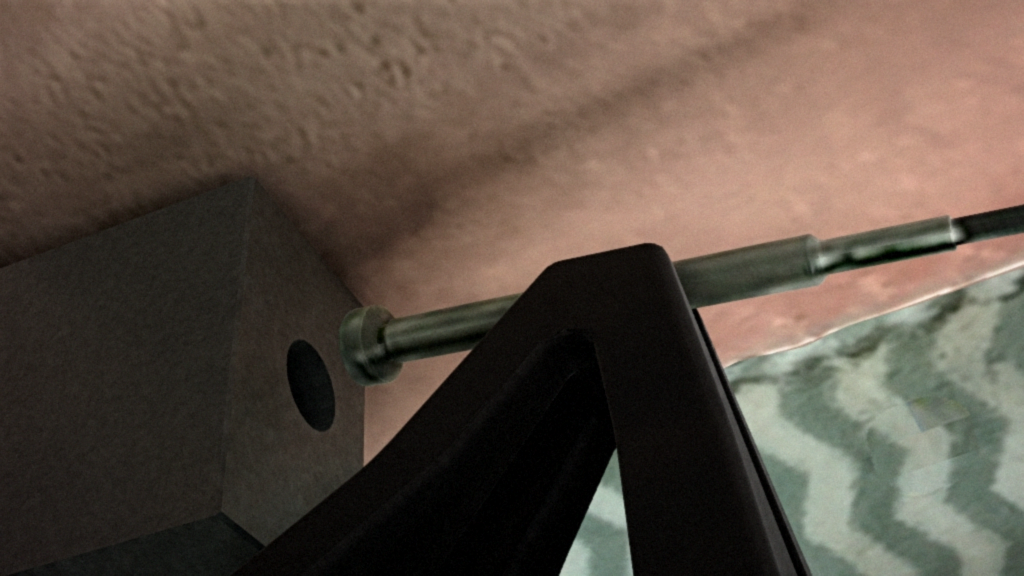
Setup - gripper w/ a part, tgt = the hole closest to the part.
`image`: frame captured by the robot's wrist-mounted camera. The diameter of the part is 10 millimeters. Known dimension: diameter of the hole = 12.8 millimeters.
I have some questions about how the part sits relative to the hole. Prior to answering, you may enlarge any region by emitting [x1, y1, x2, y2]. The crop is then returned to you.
[150, 176, 550, 576]
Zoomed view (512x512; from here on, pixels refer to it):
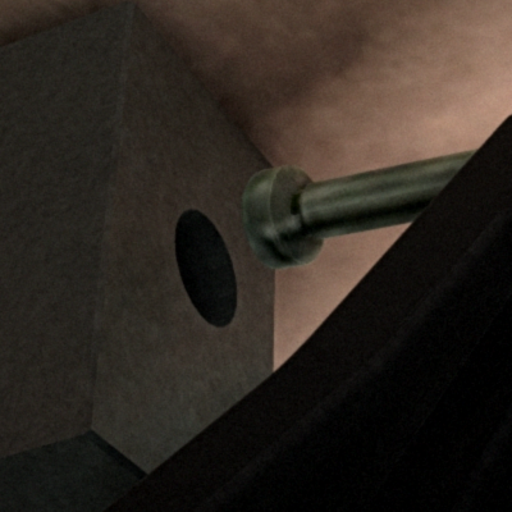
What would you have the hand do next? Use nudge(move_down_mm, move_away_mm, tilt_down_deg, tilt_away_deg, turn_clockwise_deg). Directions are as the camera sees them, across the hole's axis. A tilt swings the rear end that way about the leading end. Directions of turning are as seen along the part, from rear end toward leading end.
nudge(2.8, 5.0, -6, 11, 0)
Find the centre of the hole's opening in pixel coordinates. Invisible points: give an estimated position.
[206, 268]
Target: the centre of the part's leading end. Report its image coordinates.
[264, 220]
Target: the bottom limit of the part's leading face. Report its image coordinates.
[275, 270]
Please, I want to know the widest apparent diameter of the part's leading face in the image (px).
101 px
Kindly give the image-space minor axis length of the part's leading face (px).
56 px
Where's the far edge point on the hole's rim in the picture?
[231, 259]
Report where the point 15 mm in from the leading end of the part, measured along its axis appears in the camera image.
[393, 195]
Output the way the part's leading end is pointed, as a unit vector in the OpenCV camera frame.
[-0.88, 0.18, 0.43]
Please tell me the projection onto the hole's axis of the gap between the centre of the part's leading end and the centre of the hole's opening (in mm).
10 mm
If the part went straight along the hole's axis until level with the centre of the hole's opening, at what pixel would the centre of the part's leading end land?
[178, 248]
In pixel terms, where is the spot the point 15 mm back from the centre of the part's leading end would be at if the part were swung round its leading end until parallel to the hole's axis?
[400, 177]
